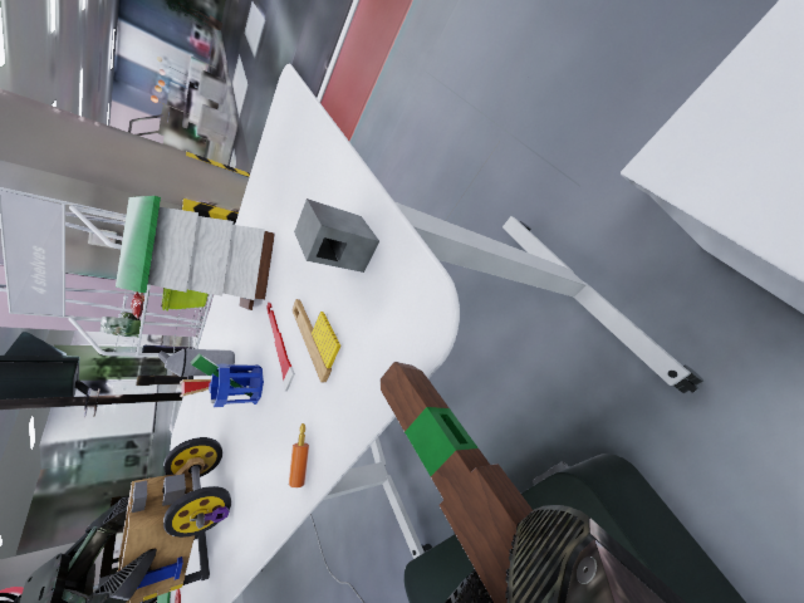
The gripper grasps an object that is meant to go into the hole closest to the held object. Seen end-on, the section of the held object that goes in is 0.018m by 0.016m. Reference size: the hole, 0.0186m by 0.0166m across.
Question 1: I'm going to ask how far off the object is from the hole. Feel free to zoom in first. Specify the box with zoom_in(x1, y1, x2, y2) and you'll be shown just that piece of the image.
zoom_in(200, 190, 540, 530)
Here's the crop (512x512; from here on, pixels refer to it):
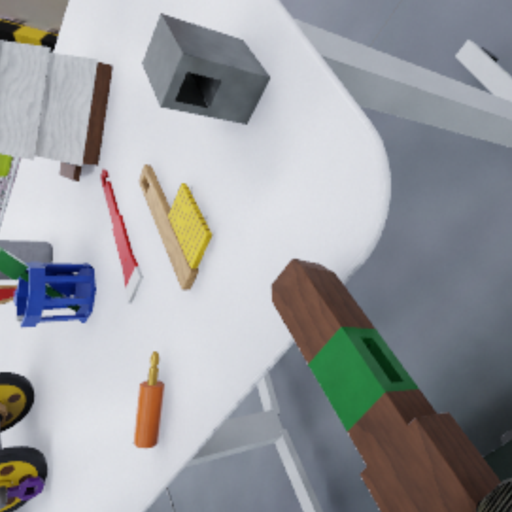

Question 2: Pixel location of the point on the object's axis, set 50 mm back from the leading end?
(382, 406)

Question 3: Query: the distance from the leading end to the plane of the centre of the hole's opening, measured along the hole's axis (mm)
116.3 mm

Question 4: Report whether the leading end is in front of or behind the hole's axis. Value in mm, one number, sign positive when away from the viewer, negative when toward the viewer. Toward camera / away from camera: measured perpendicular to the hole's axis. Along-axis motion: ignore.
-0.2

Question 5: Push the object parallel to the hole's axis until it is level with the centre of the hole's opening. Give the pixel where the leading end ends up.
(197, 90)

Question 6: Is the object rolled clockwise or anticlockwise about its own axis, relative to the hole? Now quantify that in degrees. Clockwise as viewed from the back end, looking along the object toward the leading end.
clockwise, 12°

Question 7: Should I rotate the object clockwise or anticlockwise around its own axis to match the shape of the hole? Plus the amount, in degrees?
anticlockwise, 12°

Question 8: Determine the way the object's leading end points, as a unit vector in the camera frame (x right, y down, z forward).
[-0.48, -0.58, 0.66]

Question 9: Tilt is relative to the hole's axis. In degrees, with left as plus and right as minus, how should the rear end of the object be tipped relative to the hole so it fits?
+4°

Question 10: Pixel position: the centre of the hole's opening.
(198, 90)

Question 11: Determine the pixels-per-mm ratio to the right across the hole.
2.1

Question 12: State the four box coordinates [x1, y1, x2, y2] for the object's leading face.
[268, 256, 321, 290]

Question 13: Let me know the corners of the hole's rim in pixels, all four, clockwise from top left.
(187, 71), (222, 80), (209, 108), (174, 101)

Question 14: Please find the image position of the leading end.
(295, 273)
